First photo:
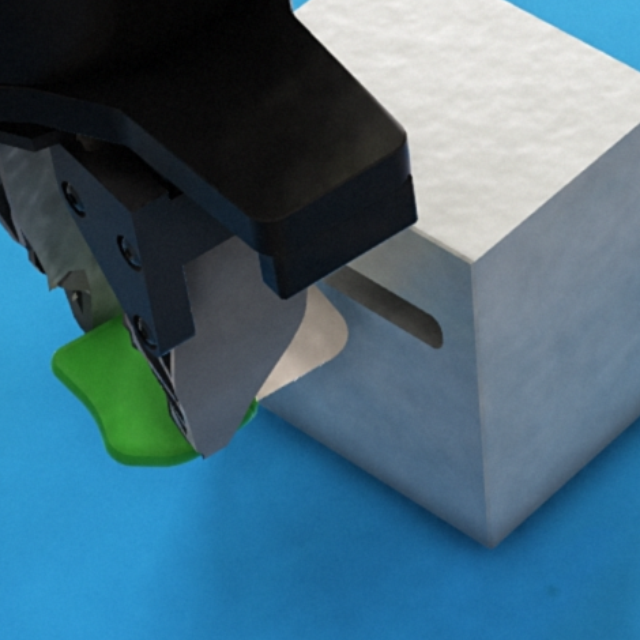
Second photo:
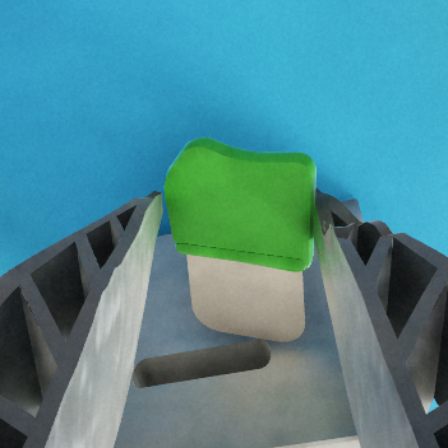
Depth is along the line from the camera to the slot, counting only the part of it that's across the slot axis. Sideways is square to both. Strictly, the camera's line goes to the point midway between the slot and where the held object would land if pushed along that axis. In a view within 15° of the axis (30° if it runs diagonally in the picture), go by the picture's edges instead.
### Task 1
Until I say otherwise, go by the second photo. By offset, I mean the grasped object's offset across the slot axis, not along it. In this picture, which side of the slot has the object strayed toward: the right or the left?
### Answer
It has strayed toward the right.
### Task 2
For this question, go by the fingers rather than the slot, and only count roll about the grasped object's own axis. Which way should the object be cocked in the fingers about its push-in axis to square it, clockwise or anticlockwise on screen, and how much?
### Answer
anticlockwise, 16°
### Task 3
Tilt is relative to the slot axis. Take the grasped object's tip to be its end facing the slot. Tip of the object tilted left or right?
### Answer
Left
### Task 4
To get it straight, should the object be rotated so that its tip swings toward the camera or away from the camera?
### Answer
Toward the camera
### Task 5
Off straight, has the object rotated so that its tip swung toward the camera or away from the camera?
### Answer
Away from the camera
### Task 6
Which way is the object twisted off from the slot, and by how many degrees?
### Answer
Clockwise, 16°
